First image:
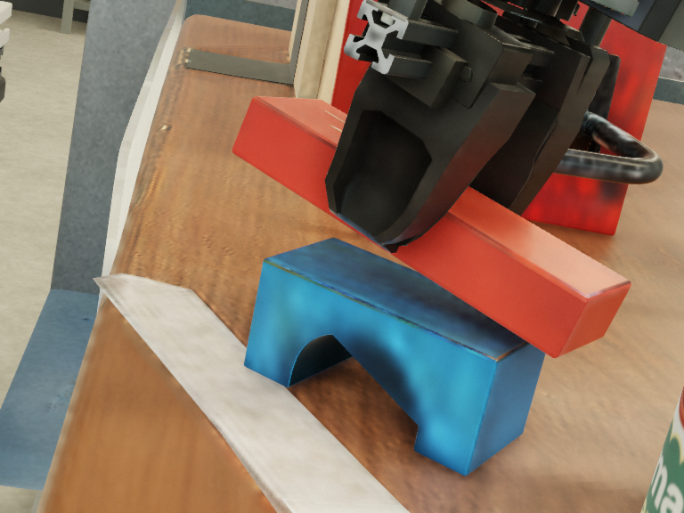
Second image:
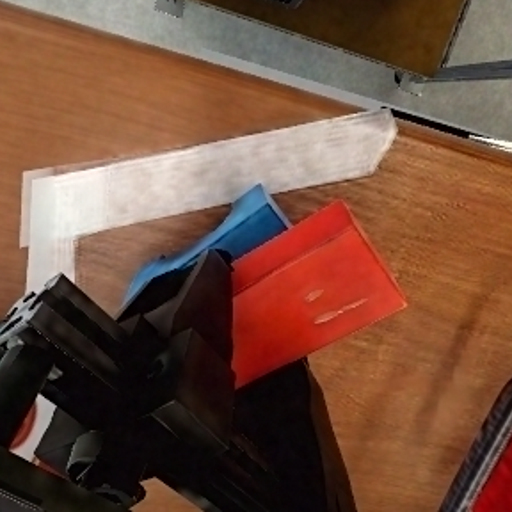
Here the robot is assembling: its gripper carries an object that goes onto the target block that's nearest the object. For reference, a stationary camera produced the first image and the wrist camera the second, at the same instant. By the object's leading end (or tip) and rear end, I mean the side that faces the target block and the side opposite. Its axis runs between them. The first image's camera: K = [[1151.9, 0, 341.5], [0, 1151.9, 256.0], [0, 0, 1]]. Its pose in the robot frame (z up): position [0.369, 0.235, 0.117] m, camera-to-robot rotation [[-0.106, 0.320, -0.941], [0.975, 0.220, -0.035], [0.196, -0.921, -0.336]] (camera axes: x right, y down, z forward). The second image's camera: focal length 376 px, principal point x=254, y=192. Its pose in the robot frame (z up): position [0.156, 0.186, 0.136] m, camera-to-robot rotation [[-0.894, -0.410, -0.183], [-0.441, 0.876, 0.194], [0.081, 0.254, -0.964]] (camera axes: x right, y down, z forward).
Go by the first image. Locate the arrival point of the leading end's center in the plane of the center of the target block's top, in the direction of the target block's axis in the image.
x=401, y=283
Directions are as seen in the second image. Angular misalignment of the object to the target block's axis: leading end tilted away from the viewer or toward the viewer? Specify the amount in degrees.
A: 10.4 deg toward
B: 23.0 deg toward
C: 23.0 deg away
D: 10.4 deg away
A
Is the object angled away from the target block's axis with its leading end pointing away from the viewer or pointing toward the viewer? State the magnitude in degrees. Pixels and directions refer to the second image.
10.4 deg toward
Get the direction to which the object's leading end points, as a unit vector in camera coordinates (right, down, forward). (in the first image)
[-0.39, 0.86, 0.33]
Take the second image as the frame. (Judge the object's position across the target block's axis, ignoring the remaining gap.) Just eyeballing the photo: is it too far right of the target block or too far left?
It's too far right.
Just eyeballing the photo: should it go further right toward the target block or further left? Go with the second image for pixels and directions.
It should go further left.
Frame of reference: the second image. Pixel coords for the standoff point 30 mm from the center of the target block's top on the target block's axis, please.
x=218, y=353
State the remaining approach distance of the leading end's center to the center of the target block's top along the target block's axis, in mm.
9.8 mm
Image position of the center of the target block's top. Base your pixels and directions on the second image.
x=219, y=291
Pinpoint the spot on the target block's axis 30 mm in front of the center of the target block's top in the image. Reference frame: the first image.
x=437, y=162
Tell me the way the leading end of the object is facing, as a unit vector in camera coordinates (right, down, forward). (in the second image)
[0.00, -0.42, 0.91]
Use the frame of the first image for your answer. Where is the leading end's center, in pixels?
x=411, y=243
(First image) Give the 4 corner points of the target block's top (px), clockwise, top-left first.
x=260, y=257, x=333, y=235, x=556, y=326, x=498, y=361
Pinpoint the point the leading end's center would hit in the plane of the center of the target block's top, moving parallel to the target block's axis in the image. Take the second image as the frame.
x=233, y=292
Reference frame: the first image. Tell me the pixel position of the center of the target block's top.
x=407, y=292
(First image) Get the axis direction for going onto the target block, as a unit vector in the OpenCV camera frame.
[-0.20, 0.92, 0.34]
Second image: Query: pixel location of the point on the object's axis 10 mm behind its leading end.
x=233, y=334
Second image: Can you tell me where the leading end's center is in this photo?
x=234, y=309
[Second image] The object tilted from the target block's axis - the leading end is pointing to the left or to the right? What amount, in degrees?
4.6 deg right
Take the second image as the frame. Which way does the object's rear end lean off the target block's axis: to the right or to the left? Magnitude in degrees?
4.6 deg left
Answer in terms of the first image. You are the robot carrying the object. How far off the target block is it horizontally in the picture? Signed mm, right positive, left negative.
-1.6 mm
